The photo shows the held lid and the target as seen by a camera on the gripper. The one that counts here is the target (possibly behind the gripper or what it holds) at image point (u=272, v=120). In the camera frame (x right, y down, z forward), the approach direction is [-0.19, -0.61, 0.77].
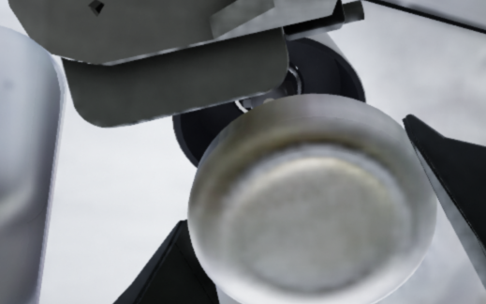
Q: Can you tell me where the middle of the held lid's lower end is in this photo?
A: [312, 202]
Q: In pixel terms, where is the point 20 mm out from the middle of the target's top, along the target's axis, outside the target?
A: [280, 159]
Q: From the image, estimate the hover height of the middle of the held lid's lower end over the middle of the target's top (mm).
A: 38
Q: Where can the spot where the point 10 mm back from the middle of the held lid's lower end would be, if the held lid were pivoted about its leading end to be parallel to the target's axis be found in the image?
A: [319, 229]
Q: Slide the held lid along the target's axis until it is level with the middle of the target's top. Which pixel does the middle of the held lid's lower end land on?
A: [294, 122]
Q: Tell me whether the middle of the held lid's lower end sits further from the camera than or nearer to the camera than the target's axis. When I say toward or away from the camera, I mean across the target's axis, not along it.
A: Further
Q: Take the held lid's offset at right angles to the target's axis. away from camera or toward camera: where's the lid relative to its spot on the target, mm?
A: away from camera, 3 mm
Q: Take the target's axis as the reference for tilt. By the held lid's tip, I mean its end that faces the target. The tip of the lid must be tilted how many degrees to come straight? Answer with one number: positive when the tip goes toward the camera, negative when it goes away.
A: +11°
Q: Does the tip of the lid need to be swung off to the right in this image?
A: No.
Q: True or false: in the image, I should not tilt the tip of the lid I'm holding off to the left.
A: False
